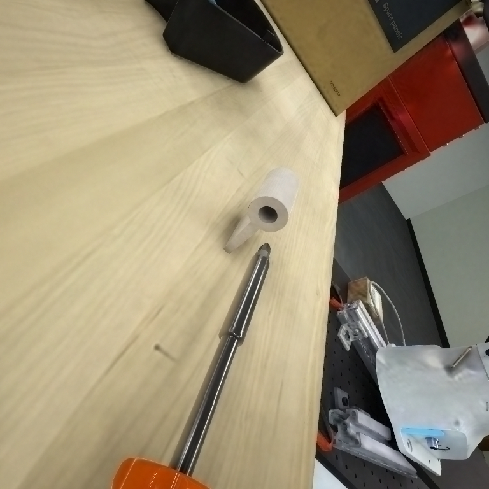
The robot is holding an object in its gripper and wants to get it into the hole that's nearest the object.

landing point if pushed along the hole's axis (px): (277, 218)
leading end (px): (266, 244)

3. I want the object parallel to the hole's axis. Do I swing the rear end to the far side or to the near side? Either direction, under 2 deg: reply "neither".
neither

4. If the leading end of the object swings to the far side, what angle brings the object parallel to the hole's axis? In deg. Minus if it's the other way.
+0.1

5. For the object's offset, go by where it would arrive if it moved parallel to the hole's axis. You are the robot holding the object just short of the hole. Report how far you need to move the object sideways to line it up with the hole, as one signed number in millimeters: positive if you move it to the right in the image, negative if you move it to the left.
-6.3 mm

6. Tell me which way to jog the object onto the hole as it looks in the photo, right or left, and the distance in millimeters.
Left, 6.3 millimeters
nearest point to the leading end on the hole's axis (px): (256, 240)
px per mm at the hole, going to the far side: 1.3
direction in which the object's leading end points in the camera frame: [0.29, -0.59, 0.75]

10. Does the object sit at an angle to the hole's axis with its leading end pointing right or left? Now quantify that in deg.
left, 0.3 deg
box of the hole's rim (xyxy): [258, 206, 277, 223]
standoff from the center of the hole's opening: 0.0278 m
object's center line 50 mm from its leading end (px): (239, 316)
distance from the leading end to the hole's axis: 0.0063 m
